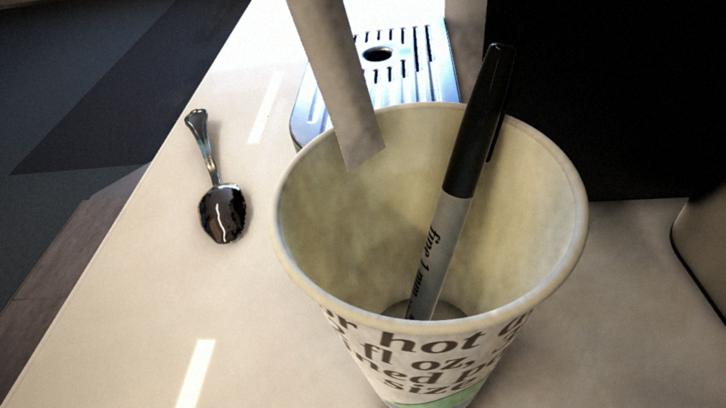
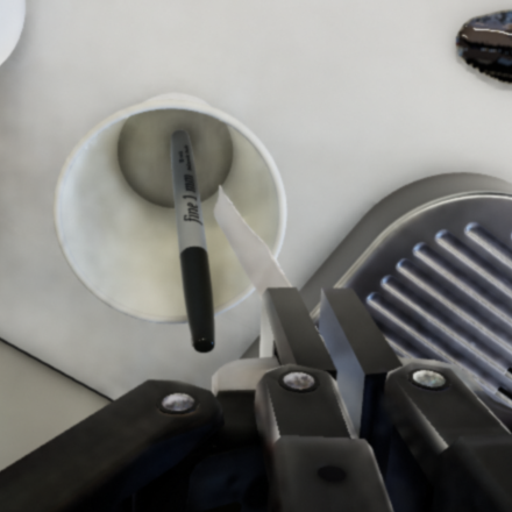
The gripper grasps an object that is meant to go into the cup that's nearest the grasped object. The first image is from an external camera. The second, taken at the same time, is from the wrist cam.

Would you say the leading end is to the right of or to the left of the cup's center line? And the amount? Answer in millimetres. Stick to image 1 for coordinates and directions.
left, 14.9 mm
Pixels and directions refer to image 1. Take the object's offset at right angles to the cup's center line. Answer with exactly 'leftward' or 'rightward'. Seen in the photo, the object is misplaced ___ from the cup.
leftward
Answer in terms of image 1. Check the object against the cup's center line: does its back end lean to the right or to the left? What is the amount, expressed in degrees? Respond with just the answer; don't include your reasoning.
left, 7°
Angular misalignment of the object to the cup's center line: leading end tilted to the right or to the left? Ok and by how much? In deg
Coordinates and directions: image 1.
right, 7°
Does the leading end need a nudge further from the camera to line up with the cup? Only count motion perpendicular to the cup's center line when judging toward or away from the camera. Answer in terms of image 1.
no
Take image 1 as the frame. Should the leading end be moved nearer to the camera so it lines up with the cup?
yes
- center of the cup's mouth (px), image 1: (420, 186)
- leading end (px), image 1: (367, 159)
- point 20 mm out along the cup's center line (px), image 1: (418, 129)
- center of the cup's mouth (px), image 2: (168, 218)
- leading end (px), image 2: (219, 204)
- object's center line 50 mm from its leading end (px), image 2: (235, 231)
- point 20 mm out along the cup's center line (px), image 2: (167, 234)
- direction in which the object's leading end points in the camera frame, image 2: [-0.01, -0.26, 0.97]
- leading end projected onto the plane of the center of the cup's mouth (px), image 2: (219, 204)
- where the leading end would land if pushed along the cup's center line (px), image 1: (367, 161)
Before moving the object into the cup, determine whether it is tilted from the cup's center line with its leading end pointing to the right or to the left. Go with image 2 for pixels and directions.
left
